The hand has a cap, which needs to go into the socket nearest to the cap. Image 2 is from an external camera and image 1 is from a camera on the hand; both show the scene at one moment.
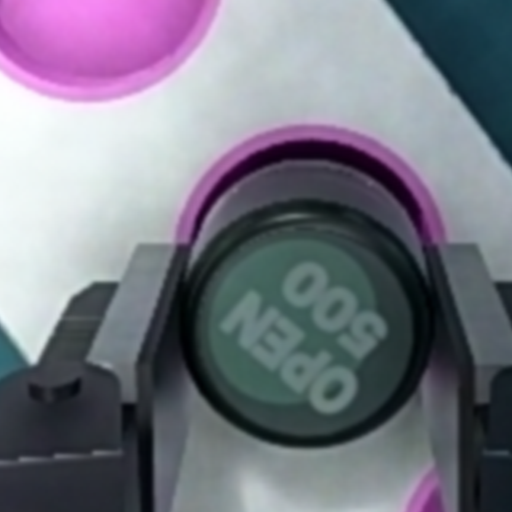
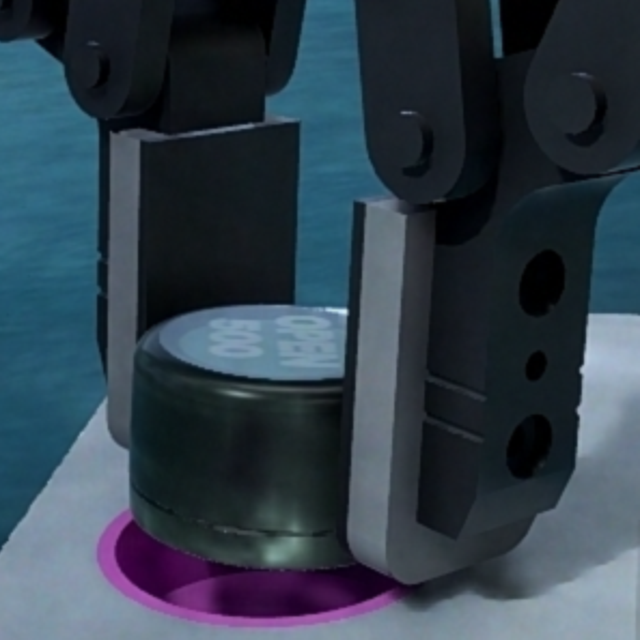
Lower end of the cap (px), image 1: (308, 271)
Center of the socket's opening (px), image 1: (310, 262)
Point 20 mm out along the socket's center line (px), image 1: (314, 308)
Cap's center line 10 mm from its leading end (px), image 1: (307, 301)
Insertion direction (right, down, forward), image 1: [-0.01, 0.01, 1.00]
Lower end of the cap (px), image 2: (269, 511)
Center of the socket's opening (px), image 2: (268, 543)
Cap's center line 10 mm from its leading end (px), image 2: (272, 422)
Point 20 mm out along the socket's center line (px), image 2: (256, 367)
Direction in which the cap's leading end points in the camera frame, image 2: [0.00, 0.98, 0.21]
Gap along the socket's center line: 3.7 mm
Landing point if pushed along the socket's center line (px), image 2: (271, 544)
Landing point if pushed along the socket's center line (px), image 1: (307, 263)

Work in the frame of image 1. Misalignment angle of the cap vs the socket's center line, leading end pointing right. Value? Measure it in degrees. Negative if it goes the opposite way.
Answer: 2

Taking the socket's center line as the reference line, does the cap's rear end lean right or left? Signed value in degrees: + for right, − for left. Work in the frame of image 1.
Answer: -2

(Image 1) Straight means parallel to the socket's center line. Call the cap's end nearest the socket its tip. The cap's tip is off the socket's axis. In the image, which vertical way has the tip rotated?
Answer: Up
